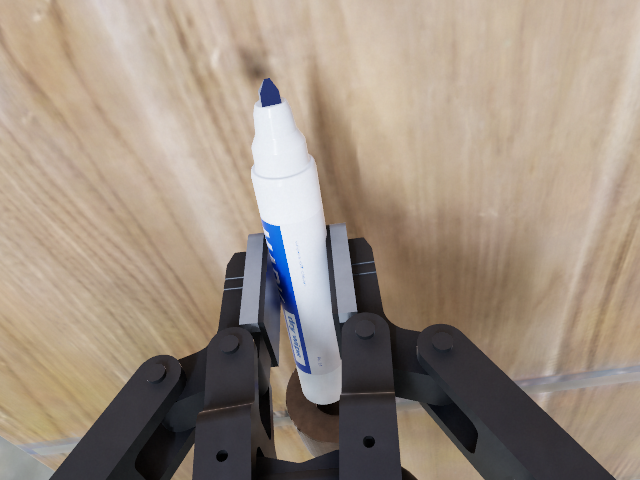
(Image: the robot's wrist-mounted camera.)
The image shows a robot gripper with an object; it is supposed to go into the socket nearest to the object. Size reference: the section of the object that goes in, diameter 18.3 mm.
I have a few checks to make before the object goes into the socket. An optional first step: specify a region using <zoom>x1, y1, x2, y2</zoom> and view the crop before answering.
<zoom>220, 260, 440, 480</zoom>
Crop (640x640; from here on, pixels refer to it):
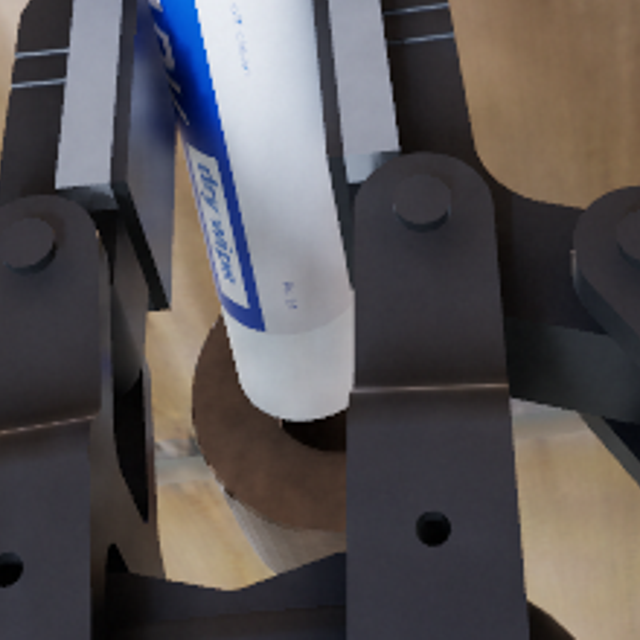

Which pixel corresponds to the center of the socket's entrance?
(341, 378)

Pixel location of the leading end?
(306, 364)

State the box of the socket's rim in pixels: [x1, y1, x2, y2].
[266, 310, 417, 452]

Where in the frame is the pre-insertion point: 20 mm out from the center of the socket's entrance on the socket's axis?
(315, 303)

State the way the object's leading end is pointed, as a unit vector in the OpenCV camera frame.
[0.13, 0.81, 0.57]

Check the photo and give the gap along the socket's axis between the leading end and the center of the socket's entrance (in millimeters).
5.9 mm

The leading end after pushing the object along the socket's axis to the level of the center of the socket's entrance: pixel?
(314, 384)

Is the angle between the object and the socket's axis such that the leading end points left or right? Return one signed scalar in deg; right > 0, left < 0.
-6

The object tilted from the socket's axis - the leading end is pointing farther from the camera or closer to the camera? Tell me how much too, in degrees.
Closer, 10°

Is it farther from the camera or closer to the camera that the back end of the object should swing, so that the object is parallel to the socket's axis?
Closer

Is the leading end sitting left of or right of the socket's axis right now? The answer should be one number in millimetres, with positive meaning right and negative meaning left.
-3.7
